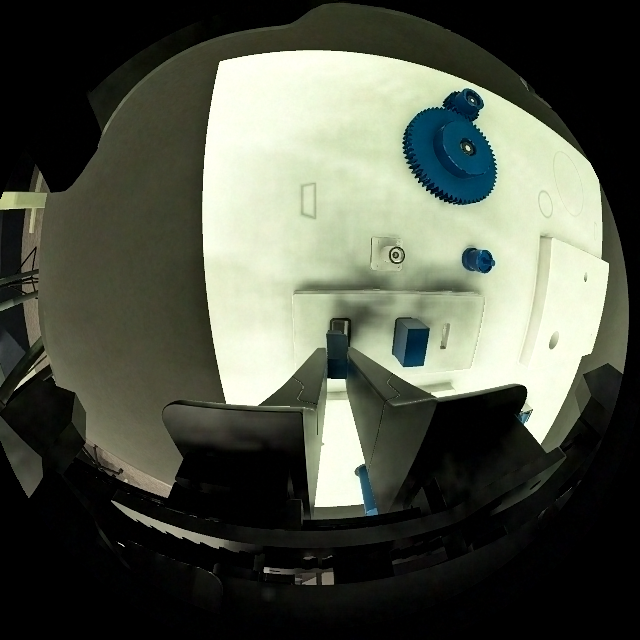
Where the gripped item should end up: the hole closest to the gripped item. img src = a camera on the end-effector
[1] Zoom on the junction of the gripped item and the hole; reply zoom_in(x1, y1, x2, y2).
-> zoom_in(270, 280, 370, 380)
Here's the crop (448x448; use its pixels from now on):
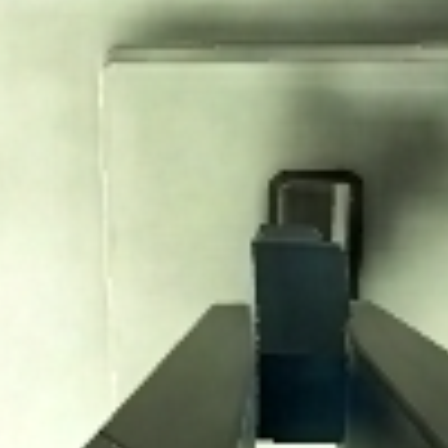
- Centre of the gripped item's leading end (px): [282, 298]
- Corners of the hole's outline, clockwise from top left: [283, 185], [348, 184], [342, 336], [280, 337]
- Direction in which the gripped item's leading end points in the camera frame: [-0.03, -0.28, 0.96]
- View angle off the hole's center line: 23°
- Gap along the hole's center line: 2.1 mm
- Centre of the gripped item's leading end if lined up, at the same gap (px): [316, 270]
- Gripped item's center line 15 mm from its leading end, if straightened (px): [293, 356]
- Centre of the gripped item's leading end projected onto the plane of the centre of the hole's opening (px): [280, 291]
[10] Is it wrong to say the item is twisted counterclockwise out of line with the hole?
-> Yes
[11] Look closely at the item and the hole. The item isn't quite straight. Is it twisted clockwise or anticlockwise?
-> clockwise
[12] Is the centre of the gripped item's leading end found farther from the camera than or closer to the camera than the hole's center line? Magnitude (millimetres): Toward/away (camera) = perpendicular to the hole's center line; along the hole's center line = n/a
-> 2.5 mm farther
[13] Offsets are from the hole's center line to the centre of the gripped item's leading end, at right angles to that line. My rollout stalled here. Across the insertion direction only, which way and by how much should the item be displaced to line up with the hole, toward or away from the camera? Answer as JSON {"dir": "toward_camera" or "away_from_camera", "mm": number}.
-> {"dir": "toward_camera", "mm": 2.5}
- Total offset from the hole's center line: 5.3 mm
